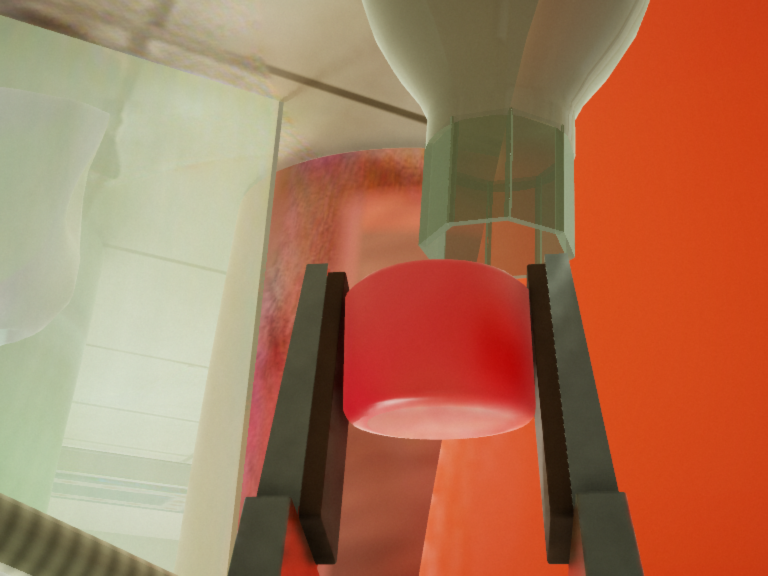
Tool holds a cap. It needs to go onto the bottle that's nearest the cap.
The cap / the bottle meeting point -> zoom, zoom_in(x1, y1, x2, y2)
zoom_in(240, 150, 620, 530)
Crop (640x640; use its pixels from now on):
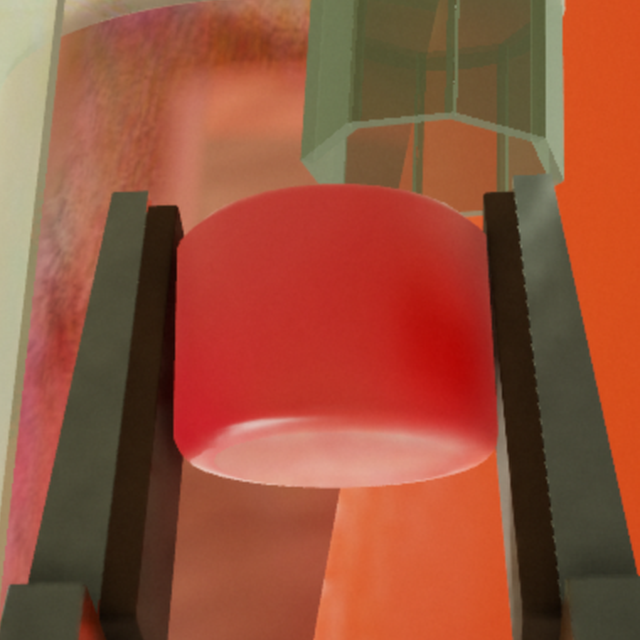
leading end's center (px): (332, 238)
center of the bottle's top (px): (432, 171)
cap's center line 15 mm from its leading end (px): (335, 381)
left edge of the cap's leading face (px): (182, 241)
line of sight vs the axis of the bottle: 65°
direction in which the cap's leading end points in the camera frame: [0.01, -0.93, 0.37]
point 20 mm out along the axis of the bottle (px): (427, 364)
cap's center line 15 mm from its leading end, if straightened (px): (324, 380)
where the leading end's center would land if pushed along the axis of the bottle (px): (335, 186)

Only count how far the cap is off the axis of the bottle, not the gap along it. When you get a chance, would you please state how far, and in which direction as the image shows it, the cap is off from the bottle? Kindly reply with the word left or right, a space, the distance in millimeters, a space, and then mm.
left 10 mm

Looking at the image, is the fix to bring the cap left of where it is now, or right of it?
The fix is to bring it right.

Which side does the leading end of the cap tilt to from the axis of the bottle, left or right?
left

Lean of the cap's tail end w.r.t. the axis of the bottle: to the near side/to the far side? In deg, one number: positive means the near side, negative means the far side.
0

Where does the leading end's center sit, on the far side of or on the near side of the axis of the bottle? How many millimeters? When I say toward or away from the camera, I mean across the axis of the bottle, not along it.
5 mm to the far side
